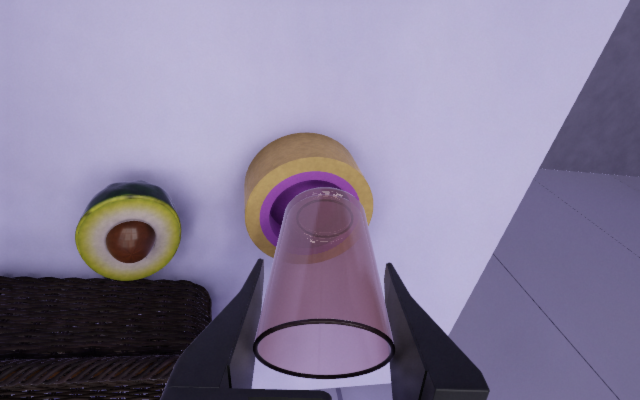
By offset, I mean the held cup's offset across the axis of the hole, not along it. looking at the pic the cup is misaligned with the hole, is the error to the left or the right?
to the right

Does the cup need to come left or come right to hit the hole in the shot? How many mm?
Left, 9.7 mm

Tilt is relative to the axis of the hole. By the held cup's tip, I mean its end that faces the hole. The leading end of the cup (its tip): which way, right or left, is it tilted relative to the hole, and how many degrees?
Right, 14°

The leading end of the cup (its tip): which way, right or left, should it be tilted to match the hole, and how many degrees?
Left, 14°

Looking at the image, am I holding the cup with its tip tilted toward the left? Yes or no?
No

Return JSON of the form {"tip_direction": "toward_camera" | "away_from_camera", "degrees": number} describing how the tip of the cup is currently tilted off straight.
{"tip_direction": "toward_camera", "degrees": 9}

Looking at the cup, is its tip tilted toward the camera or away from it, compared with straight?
toward

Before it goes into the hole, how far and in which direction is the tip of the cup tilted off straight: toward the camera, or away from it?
9° toward the camera

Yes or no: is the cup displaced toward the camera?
Yes
